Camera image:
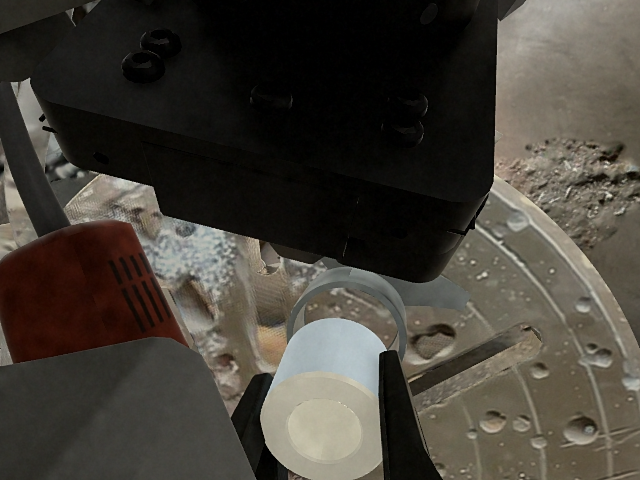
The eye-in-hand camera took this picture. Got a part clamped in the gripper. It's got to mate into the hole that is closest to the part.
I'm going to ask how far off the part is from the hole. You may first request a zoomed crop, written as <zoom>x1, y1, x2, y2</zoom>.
<zoom>200, 200, 480, 480</zoom>
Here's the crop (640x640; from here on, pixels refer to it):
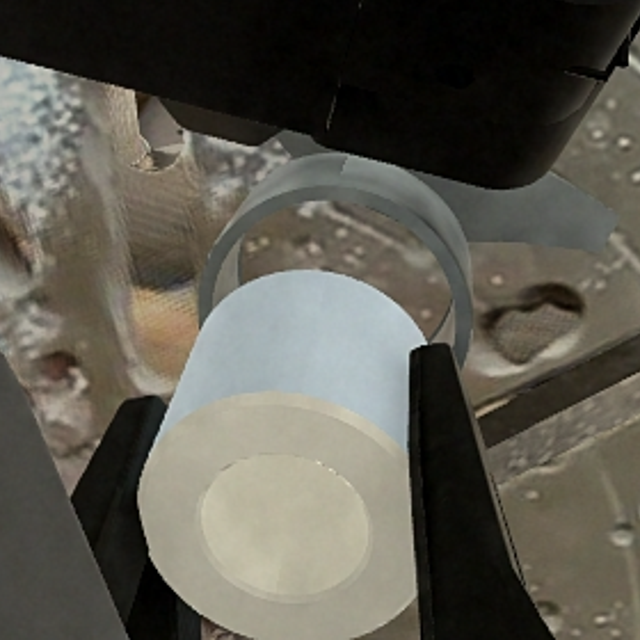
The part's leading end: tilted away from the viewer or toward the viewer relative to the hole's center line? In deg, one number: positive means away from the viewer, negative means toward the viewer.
-7
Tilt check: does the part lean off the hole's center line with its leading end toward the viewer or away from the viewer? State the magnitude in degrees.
7° toward
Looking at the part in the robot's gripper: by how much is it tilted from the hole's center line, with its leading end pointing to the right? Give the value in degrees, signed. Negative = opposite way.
-3
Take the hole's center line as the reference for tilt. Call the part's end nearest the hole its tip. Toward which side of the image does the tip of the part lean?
Left
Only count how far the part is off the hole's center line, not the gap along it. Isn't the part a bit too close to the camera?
No
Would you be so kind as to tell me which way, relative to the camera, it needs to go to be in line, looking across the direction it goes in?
Toward the camera
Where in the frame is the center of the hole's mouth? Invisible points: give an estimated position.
(331, 318)
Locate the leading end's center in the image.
(313, 375)
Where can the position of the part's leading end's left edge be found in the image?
(197, 341)
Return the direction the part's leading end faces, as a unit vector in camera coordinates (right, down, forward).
[0.14, -0.30, 0.94]
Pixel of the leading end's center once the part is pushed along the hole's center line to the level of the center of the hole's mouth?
(316, 365)
